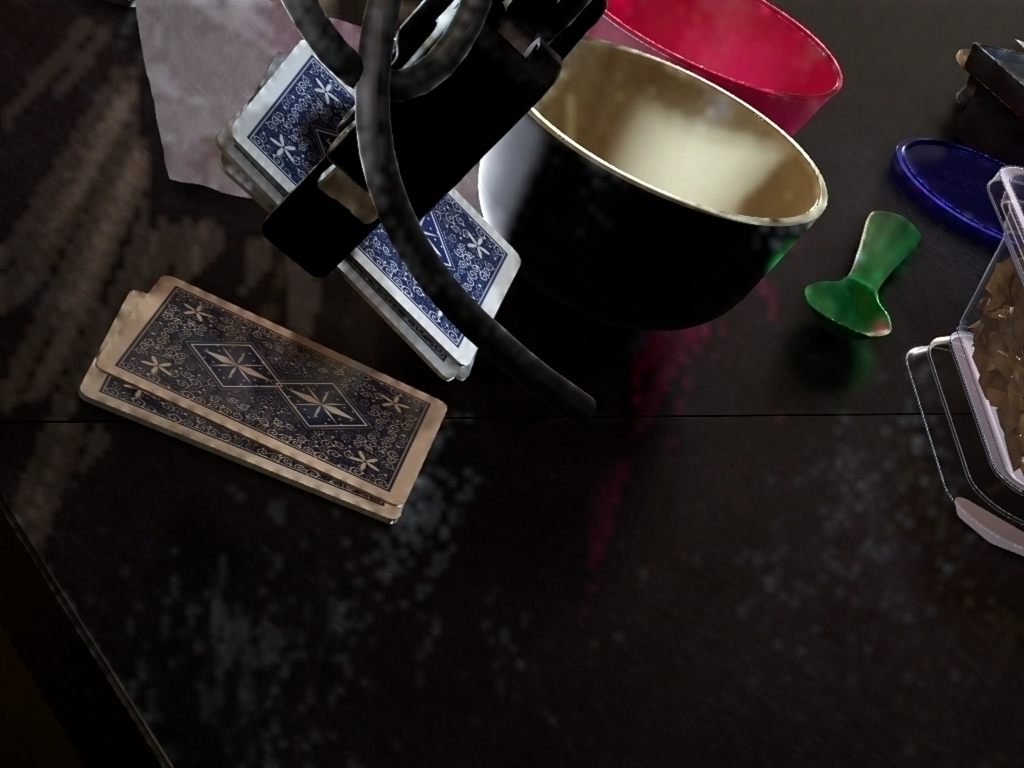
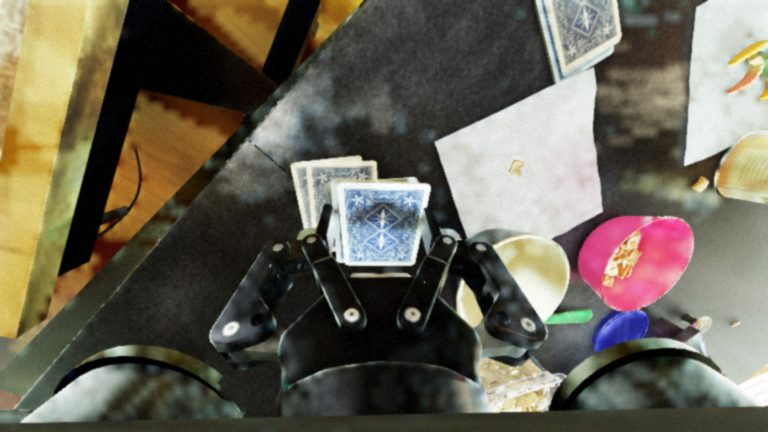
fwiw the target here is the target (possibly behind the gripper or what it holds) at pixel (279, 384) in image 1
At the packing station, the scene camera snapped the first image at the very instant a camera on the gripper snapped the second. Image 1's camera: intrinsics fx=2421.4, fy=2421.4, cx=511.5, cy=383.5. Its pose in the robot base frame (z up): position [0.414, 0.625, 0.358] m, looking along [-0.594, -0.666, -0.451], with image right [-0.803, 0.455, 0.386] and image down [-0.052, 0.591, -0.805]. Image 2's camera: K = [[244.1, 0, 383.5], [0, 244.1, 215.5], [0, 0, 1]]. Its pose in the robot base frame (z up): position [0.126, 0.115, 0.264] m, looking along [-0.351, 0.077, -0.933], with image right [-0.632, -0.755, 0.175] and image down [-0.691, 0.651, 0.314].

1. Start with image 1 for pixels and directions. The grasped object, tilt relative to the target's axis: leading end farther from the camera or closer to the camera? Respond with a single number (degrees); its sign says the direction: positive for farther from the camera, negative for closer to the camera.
10
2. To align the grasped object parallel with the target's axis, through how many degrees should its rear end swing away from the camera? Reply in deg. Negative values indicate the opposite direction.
10
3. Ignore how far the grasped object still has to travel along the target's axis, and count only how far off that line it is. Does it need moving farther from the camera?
No.
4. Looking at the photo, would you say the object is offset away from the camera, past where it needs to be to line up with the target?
Yes
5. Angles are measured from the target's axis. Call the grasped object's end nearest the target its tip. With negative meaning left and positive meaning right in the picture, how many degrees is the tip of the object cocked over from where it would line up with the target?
-22°
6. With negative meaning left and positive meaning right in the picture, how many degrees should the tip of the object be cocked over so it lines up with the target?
22°
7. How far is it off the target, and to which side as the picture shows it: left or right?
4 mm to the right
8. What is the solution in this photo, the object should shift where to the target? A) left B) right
A
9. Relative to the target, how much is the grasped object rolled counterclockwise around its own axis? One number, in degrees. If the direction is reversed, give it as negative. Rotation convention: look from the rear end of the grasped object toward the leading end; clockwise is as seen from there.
1
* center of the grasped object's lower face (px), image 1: x=367, y=215
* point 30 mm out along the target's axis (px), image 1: x=317, y=294
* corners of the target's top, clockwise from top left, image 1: x=164, y=271, x=451, y=403, x=403, y=508, x=90, y=364
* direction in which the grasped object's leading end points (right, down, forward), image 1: [-0.68, 0.51, 0.52]
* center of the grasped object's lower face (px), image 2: x=376, y=226
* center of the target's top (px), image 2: x=344, y=208
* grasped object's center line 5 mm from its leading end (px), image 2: x=376, y=230
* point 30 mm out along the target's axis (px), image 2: x=345, y=218
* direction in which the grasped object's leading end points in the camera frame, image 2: [-0.02, -0.66, 0.75]
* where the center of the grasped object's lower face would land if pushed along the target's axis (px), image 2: x=369, y=209
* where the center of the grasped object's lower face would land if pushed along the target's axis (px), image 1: x=308, y=352
